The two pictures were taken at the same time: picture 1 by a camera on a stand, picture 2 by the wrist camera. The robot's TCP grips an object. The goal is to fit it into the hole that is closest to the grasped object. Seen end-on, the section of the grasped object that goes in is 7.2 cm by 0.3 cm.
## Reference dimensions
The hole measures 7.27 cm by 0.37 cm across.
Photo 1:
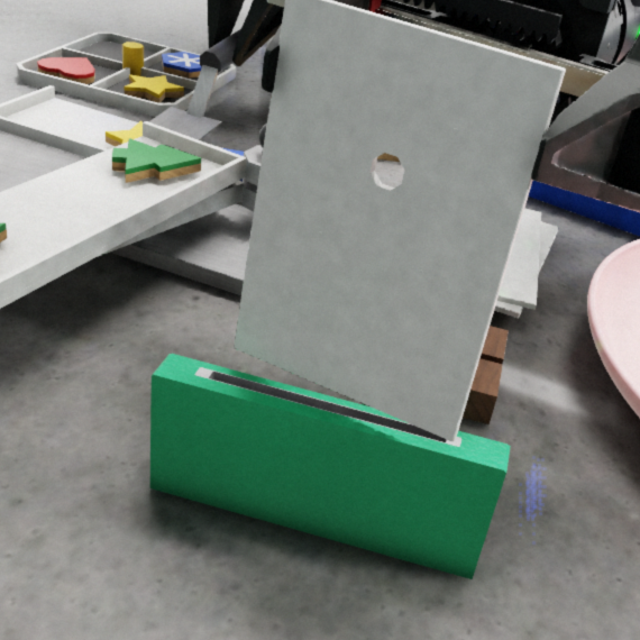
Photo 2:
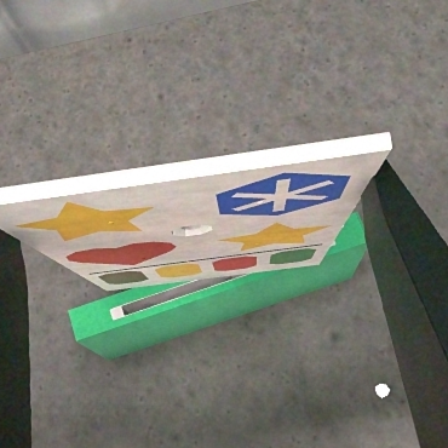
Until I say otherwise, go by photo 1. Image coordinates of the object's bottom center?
[341, 391]
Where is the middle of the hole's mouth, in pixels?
[327, 406]
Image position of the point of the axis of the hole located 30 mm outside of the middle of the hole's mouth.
[340, 323]
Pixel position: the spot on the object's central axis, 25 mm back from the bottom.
[357, 316]
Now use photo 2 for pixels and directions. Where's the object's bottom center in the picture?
[210, 273]
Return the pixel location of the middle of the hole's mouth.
[221, 277]
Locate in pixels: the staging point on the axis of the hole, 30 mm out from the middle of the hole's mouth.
[215, 249]
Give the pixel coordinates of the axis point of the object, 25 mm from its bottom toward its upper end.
[205, 259]
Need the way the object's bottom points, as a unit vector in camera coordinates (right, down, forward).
[0.11, 0.14, 0.98]
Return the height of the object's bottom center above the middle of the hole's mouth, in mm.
7
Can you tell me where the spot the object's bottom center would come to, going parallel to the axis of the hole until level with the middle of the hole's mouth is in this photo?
[212, 279]
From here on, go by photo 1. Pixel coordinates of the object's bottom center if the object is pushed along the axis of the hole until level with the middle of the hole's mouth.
[337, 410]
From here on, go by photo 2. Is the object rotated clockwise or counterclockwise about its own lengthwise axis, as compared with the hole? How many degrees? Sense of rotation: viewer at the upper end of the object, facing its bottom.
12° clockwise
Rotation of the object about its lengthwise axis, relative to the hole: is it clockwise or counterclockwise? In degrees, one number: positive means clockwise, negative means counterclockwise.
12
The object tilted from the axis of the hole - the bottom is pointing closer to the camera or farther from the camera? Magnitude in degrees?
7° farther
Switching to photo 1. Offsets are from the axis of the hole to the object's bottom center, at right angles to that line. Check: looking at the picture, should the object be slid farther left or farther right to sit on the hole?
Farther left
